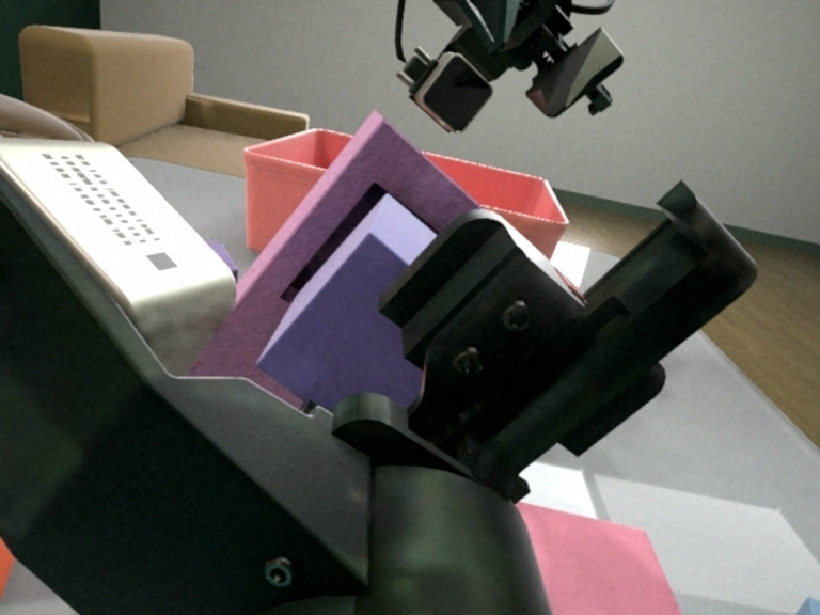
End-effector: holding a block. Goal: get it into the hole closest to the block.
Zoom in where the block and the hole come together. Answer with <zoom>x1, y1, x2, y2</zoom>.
<zoom>180, 70, 590, 480</zoom>
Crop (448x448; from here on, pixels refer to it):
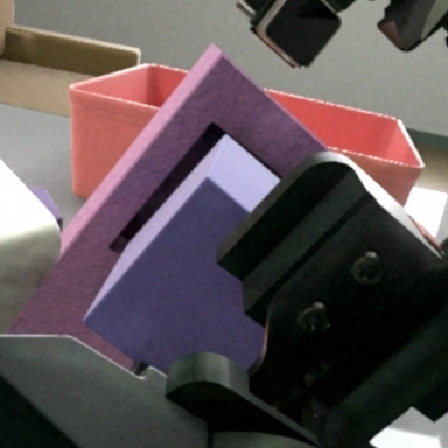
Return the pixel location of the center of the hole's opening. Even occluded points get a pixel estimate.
(224,231)
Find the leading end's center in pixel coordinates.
(236,241)
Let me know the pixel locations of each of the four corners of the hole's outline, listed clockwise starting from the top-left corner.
(214,117), (333,217), (232,327), (107,247)
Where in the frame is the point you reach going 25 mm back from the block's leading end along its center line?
(230,267)
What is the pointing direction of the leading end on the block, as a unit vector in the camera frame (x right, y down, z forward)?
[0.06, -0.38, 0.92]
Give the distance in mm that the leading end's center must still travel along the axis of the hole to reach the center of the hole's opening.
11.5 mm
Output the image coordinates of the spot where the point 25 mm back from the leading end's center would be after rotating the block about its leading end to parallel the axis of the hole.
(248,272)
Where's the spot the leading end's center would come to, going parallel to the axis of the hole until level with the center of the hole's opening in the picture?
(231,229)
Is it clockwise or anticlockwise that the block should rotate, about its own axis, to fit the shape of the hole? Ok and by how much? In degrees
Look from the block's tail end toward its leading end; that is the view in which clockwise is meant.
0.5 degrees anticlockwise
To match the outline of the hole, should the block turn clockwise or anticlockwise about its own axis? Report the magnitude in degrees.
0.5 degrees anticlockwise
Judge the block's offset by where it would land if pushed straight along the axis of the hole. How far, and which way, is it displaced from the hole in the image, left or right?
2.8 mm right
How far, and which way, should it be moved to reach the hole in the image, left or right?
2.8 mm left
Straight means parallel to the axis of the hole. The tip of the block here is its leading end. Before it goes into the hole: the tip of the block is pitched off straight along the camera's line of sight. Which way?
Away from the lens
